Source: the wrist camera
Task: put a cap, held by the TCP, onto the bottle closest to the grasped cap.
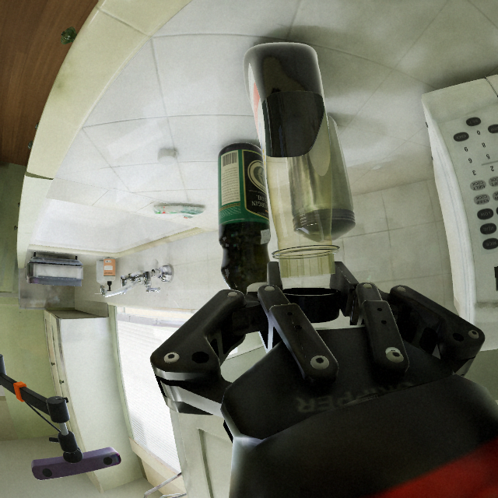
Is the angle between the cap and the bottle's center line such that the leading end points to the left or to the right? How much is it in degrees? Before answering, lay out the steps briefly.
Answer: Leading end at (308, 290)
10 mm back along its center line: (308, 306)
If it were straight, that would be at (309, 306)
The difference has a component of 1.4 px to the left
At about 1.59 px/mm, that's 1.4 / 1.59 = 0.9 mm
Its tail end leans asin(0.9 / 10) = 5° that way, so its leading end points to the right
So: 5 degrees right

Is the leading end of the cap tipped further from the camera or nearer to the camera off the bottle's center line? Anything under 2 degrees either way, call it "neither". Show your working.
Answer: If it were straight, the cap would be seen about 91° from end-on
It's seen about 97° from end-on
Its tail end leans 97 - 91 = 6° further from the camera, so its leading end points nearer to the camera
So: Nearer
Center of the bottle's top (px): (307, 276)
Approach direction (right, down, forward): [-0.06, -0.99, 0.16]
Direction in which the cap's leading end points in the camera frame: [0.00, -1.00, 0.04]
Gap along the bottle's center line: 9.2 mm
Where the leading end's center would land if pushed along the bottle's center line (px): (307, 275)
